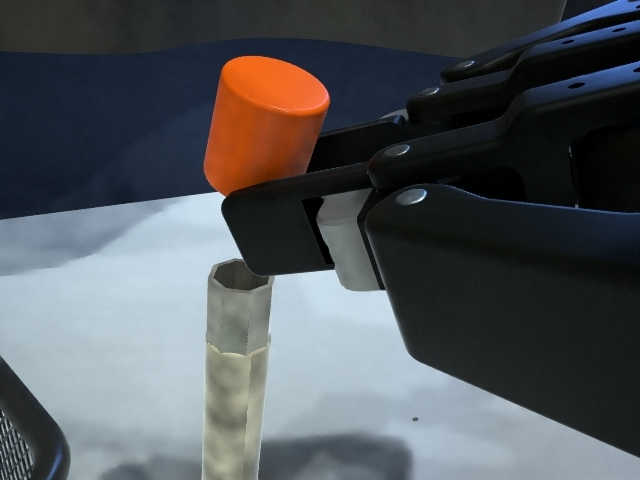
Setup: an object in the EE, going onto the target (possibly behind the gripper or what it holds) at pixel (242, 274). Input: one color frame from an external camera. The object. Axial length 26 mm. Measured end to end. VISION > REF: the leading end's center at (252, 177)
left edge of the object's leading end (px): (203, 167)
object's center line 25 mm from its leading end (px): (276, 87)
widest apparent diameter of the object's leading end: 99 px
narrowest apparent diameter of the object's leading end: 57 px
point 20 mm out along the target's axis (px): (245, 210)
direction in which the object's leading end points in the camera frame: [-0.29, 0.71, 0.64]
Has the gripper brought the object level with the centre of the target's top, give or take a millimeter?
no
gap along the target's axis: 30.7 mm
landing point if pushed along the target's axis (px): (246, 281)
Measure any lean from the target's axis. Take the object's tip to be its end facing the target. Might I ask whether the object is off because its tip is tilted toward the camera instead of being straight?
No
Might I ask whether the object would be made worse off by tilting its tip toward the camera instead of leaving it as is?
No
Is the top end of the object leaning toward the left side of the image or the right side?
Right side
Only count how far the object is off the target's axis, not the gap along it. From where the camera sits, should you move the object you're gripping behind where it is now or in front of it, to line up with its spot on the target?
Behind
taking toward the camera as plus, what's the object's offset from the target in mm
+3.4 mm
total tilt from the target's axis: 18°
